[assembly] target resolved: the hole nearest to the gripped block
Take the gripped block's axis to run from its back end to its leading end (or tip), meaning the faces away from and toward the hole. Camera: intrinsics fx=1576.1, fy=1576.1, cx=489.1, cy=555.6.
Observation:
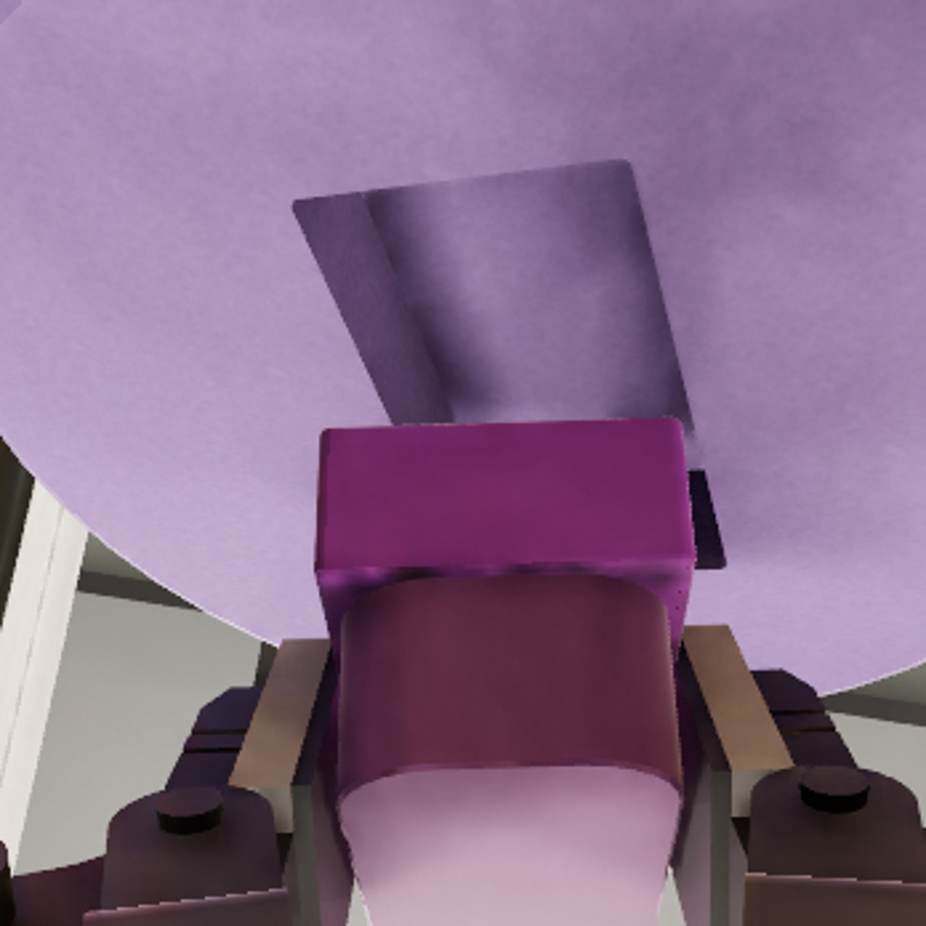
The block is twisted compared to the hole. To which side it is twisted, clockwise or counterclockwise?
Clockwise

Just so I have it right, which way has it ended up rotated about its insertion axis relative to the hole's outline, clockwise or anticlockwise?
Clockwise

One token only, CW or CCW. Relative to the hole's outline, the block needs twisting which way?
CCW

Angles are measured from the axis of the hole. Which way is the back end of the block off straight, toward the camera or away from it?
Away from the camera, by 5°.

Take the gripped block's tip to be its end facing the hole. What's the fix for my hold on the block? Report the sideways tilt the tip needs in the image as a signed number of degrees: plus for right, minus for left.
10°

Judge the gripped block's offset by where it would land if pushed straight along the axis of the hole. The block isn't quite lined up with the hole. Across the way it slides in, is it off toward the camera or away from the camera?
toward
